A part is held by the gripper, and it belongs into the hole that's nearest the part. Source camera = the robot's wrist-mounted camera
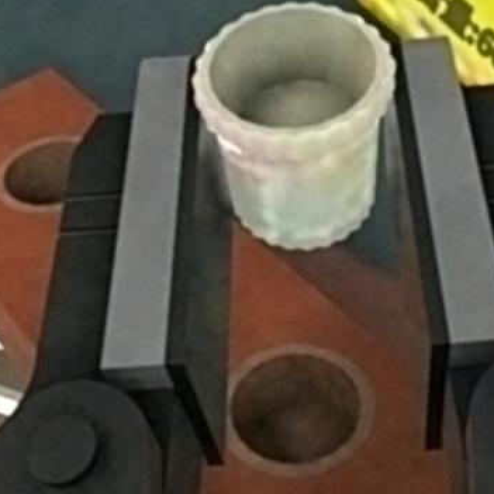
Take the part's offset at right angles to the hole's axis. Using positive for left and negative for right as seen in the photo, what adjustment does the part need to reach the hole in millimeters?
+3.5 mm
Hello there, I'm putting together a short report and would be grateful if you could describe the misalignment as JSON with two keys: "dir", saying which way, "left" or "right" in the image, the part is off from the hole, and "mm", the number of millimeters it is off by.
{"dir": "right", "mm": 3.5}
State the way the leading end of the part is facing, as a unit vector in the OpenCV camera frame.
[0.06, 0.63, 0.77]
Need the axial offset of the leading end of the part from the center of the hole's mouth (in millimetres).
34.9 mm
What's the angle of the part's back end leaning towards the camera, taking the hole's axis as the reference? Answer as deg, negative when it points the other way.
10
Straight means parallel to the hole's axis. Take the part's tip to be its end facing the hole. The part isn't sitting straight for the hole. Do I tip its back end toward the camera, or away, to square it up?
Away
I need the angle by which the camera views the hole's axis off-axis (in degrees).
35°
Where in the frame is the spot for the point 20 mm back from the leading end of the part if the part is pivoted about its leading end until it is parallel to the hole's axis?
(292, 55)
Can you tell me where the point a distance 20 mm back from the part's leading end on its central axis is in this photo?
(288, 78)
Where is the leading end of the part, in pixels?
(304, 199)
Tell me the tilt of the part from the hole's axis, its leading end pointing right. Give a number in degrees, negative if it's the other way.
2
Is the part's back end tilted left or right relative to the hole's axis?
left
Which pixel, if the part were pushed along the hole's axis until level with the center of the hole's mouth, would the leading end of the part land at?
(318, 380)
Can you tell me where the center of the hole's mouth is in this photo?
(295, 405)
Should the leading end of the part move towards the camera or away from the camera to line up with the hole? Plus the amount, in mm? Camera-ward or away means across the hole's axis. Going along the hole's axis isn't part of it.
towards, 3.8 mm
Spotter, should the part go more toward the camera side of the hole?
Yes
